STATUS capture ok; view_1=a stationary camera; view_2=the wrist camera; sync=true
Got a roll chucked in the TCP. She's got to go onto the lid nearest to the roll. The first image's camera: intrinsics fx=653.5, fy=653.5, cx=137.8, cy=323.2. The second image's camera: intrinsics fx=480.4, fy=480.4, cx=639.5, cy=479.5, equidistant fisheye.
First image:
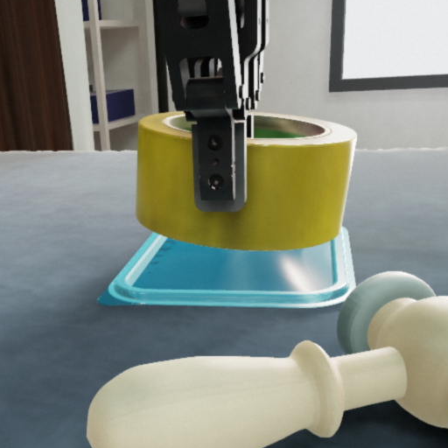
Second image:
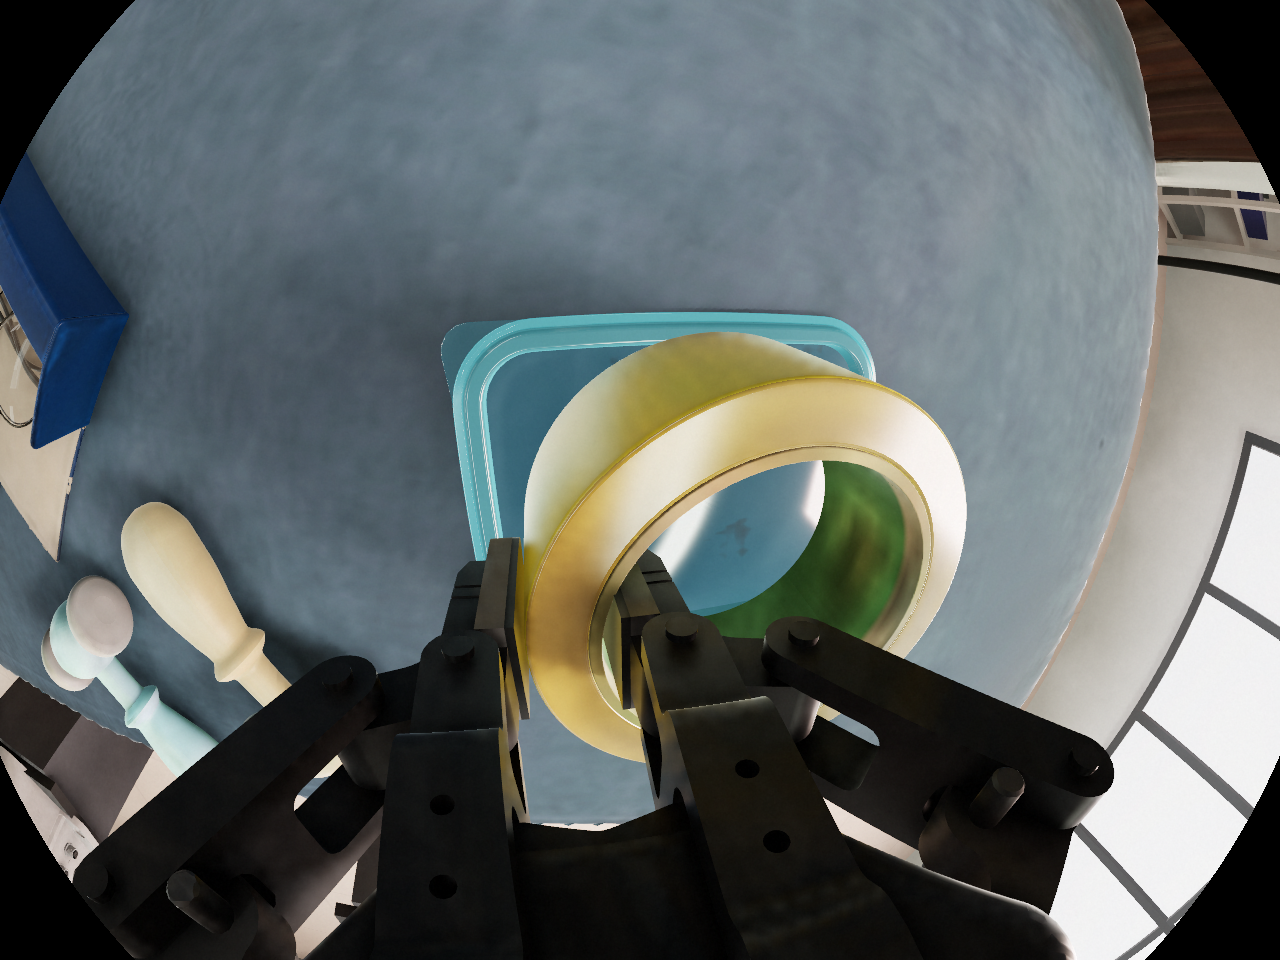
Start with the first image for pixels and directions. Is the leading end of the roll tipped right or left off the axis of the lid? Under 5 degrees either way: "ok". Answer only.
left
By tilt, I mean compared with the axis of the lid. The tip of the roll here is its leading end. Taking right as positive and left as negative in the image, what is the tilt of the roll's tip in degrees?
-6.4°
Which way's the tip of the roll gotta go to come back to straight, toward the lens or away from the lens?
Toward
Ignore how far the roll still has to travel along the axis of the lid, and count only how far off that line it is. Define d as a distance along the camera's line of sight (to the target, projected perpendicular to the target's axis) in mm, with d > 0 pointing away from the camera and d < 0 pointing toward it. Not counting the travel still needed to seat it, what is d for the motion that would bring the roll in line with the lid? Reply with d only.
1.2
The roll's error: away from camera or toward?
Toward the camera.
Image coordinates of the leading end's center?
(236, 218)
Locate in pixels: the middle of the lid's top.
(238, 248)
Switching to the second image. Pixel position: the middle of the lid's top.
(695, 497)
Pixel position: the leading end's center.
(710, 517)
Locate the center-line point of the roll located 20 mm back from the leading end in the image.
(735, 555)
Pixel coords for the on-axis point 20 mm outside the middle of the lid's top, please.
(717, 522)
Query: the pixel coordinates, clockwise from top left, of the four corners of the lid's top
(454, 337), (878, 327), (846, 600), (506, 661)
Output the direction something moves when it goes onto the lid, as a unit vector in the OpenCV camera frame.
[-0.22, -0.32, 0.92]
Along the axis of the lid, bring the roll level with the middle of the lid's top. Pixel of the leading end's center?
(691, 496)
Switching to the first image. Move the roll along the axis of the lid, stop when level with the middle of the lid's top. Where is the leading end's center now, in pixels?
(236, 249)
